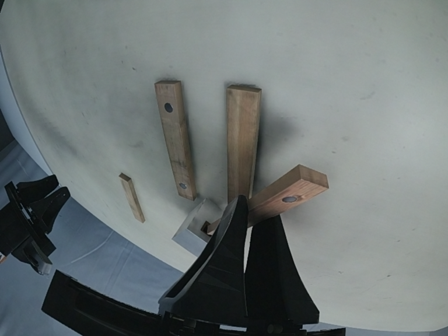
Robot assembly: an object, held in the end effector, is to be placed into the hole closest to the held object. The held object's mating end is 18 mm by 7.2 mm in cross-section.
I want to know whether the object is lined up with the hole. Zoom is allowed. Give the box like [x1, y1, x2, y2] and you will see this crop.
[160, 190, 260, 290]
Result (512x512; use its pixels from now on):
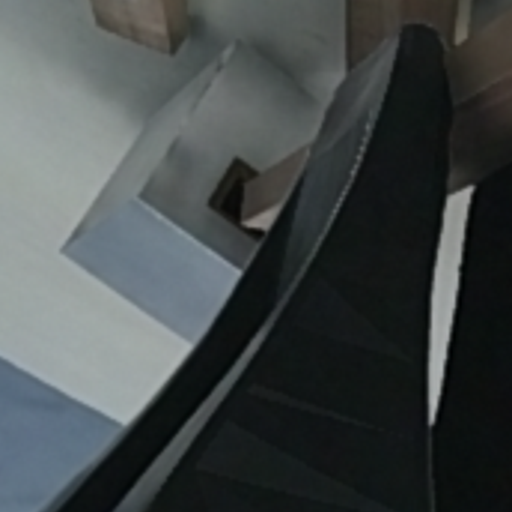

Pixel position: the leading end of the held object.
[292, 213]

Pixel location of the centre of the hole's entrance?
[277, 220]

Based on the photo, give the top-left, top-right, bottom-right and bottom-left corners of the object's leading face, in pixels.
[244, 182], [342, 201], [339, 242], [239, 225]

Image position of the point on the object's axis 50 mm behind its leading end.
[441, 134]

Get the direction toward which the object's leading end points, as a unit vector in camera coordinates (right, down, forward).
[-0.40, 0.46, 0.79]

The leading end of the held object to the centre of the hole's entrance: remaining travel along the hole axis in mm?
5.5 mm

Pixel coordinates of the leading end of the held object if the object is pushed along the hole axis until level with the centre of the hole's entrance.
[278, 220]

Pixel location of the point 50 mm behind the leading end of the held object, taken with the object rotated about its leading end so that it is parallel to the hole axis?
[466, 120]

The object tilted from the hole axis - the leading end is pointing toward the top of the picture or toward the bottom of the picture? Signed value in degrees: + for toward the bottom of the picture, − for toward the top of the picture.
0

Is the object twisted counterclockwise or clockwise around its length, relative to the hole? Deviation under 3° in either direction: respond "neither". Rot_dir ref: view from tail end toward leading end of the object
Counterclockwise

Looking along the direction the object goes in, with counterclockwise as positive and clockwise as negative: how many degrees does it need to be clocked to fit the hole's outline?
-25°

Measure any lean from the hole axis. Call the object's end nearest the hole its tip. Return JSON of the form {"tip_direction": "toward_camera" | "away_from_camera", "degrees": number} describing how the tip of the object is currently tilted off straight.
{"tip_direction": "away_from_camera", "degrees": 5}
